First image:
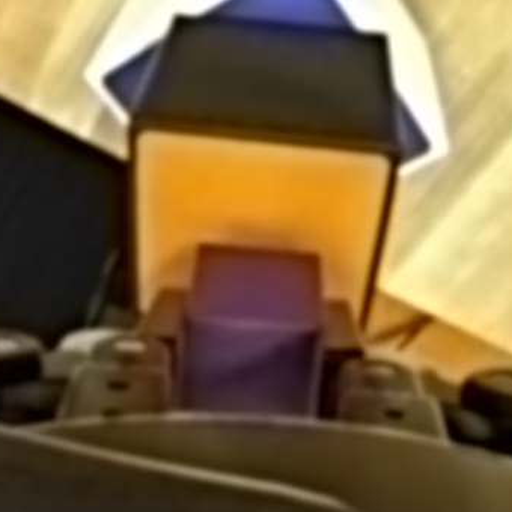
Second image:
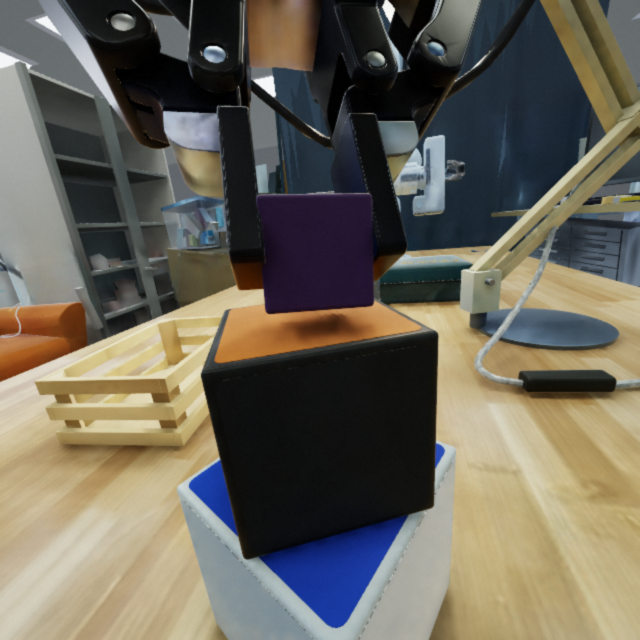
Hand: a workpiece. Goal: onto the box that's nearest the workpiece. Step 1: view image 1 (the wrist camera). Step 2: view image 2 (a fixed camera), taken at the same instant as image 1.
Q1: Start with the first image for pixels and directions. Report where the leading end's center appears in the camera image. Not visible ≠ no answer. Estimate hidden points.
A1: [252, 295]
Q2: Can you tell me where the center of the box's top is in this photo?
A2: [255, 243]
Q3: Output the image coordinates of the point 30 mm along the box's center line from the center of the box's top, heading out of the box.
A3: [239, 347]
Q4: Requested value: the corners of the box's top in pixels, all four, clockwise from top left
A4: [125, 119], [405, 147], [363, 346], [129, 320]
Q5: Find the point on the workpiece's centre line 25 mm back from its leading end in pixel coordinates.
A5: [249, 375]
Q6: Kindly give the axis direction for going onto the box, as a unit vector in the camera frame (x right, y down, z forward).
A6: [0.15, -0.50, 0.85]
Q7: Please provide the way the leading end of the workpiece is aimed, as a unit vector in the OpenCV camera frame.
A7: [0.08, -0.42, 0.91]
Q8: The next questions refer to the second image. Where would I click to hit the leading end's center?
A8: [313, 304]
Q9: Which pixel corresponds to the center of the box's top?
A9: [307, 317]
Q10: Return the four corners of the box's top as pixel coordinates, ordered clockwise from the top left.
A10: [223, 308], [362, 289], [441, 330], [198, 371]
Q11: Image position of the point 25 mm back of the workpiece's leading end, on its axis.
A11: [308, 205]
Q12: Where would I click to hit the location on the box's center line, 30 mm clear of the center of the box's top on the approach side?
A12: [295, 211]
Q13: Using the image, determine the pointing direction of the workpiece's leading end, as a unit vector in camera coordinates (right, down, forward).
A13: [0.05, 0.98, 0.18]
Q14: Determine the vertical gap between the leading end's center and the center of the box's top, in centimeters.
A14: 0.6 cm
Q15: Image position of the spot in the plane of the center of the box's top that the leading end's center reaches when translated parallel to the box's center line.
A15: [315, 325]
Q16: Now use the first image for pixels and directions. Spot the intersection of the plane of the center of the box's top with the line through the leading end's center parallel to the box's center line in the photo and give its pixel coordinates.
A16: [255, 276]
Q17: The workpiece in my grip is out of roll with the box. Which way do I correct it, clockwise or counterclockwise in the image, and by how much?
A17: Counterclockwise, by 2°.
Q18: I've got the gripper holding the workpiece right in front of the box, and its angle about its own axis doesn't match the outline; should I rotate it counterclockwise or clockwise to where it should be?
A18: Rotate it 2° counterclockwise.
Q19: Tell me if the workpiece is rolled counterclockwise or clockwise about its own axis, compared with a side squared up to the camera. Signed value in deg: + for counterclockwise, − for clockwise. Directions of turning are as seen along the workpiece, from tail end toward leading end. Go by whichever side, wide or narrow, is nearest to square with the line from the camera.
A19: -4
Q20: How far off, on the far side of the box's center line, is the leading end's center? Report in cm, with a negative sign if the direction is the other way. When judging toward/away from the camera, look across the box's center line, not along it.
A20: 0.9
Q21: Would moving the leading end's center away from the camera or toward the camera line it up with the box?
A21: toward
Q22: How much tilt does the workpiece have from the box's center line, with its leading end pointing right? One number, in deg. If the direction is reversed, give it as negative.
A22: -3
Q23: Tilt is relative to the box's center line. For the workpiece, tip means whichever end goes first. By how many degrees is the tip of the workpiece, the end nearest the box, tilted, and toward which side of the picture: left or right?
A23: 3° to the left
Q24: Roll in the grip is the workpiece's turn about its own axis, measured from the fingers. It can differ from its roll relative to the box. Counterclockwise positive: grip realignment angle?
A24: +2°
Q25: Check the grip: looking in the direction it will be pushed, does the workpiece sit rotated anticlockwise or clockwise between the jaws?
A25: It sits rotated clockwise between the jaws.
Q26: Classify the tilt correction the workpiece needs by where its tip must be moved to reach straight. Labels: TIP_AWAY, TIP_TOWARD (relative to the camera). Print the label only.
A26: TIP_TOWARD
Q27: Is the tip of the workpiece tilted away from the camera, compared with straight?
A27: Yes
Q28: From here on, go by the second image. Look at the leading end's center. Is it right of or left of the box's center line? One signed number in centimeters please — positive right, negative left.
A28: 0.2
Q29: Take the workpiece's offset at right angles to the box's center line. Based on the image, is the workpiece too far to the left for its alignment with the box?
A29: No
